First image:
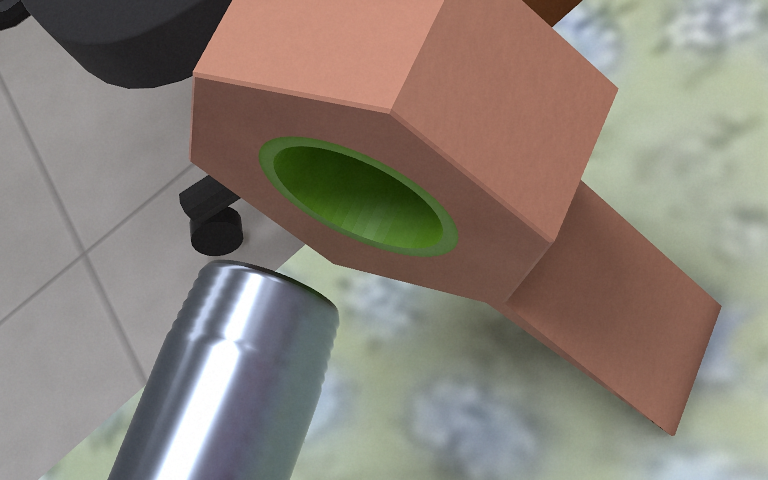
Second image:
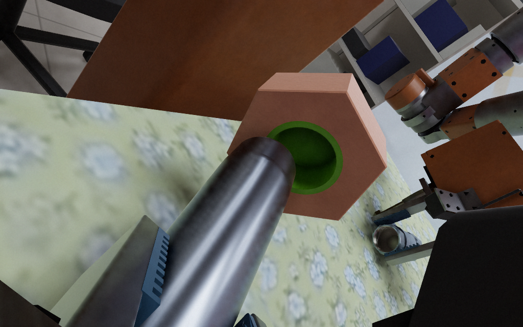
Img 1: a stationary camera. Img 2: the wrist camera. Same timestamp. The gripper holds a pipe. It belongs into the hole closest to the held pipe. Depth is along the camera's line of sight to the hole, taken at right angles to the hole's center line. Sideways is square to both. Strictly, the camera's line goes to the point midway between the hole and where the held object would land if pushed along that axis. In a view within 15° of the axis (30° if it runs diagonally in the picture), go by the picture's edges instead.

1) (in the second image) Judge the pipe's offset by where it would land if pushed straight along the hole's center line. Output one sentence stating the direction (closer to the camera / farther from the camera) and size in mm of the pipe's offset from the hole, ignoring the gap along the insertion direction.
The pipe is 1.7 mm closer to the camera.
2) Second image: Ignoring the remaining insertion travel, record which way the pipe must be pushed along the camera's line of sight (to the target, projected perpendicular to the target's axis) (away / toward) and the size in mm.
Away, 1.7 mm
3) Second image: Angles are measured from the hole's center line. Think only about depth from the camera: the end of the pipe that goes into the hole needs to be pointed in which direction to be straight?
Away from the camera
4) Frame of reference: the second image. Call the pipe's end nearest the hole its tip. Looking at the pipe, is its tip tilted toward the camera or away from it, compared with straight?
toward
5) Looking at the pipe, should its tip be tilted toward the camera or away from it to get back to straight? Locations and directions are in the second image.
away
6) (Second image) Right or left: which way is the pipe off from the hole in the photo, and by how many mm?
Left, 14.4 mm
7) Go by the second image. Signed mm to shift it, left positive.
-14.4 mm
